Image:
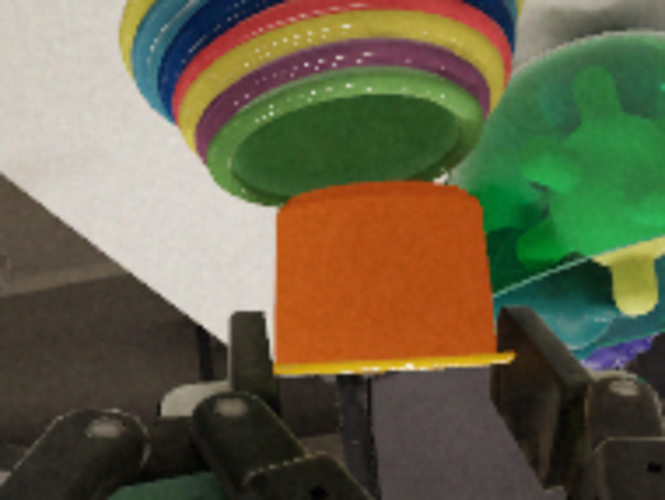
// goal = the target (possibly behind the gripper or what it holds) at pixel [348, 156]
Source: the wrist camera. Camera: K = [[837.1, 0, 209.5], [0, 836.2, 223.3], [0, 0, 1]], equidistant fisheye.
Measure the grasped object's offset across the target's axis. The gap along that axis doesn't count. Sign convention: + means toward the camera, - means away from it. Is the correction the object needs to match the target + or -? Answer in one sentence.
The correction is +.
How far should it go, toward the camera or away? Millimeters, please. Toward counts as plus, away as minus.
+10.4 mm
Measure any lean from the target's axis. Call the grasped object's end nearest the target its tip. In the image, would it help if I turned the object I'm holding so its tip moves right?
No
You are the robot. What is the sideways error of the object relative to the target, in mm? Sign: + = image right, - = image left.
+4.1 mm
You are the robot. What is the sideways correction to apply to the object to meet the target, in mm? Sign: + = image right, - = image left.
-4.1 mm
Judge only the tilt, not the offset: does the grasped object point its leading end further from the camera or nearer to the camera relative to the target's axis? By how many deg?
nearer, 12°
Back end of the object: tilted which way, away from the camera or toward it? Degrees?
Away from the camera, 12°
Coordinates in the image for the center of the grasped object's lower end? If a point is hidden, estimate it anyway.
[377, 199]
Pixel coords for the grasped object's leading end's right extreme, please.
[474, 193]
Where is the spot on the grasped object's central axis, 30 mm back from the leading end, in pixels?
[385, 348]
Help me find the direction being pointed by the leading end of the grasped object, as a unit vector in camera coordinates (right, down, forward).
[-0.03, -0.99, 0.16]
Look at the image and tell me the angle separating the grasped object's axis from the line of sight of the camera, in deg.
80°
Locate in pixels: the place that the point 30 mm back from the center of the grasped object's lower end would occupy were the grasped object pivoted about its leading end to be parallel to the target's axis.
[402, 343]
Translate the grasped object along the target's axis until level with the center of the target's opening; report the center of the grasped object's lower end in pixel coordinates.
[372, 174]
